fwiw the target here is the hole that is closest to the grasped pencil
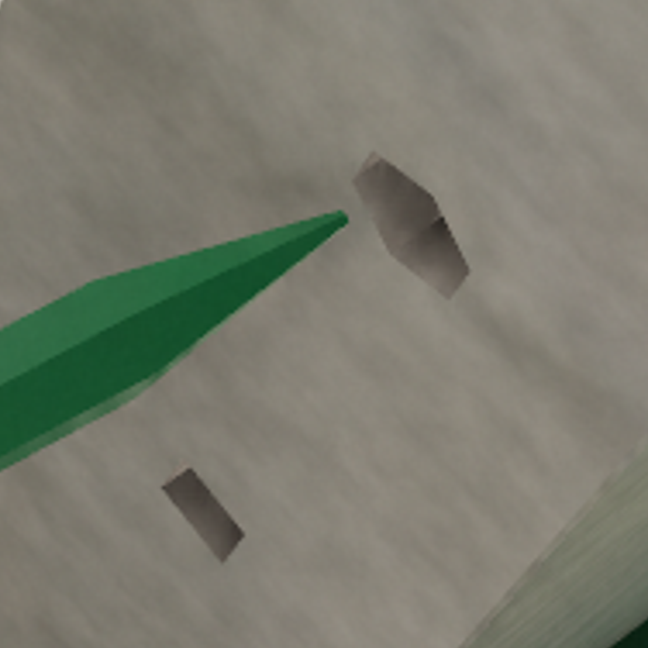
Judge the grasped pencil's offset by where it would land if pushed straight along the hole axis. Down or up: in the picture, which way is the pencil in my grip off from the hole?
up

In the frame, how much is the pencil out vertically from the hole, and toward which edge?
3 mm, toward the top edge

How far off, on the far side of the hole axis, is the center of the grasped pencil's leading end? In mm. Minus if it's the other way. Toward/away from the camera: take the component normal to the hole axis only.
2

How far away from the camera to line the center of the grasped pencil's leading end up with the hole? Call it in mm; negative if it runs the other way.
-2

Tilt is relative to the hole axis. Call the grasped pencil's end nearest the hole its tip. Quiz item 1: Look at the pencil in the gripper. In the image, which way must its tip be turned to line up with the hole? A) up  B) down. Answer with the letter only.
A

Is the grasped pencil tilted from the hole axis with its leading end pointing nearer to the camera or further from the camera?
Further
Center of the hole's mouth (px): (411, 225)
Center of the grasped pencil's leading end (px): (343, 218)
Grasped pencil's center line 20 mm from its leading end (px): (71, 362)
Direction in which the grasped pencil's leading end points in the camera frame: [0.73, -0.42, 0.55]
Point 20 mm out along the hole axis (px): (141, 420)
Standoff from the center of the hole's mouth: 2 mm
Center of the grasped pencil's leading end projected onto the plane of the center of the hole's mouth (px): (371, 197)
